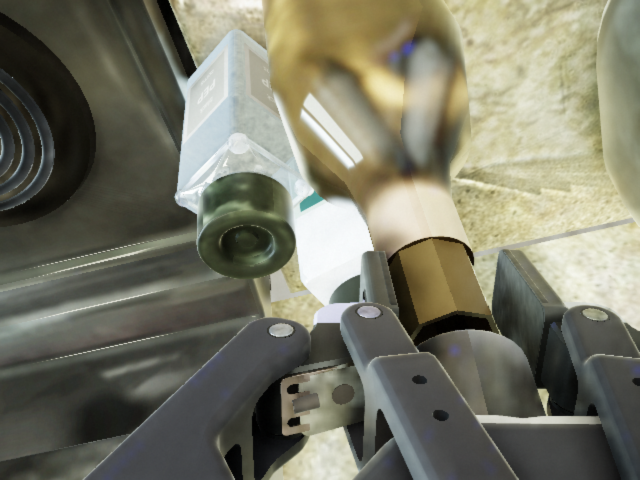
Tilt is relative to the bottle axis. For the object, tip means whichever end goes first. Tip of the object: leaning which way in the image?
Right
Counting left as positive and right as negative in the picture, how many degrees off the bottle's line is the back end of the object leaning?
5°
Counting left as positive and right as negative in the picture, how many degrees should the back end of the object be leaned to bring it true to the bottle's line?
-5°
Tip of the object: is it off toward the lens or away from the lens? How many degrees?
Away from the lens, 7°
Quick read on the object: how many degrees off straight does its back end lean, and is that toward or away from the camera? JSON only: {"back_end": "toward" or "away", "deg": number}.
{"back_end": "toward", "deg": 7}
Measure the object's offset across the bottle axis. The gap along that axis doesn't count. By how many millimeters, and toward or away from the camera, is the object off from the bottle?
3.9 mm toward the camera.
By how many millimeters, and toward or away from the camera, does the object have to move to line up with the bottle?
3.9 mm away from the camera.
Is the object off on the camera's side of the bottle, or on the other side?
the camera's side
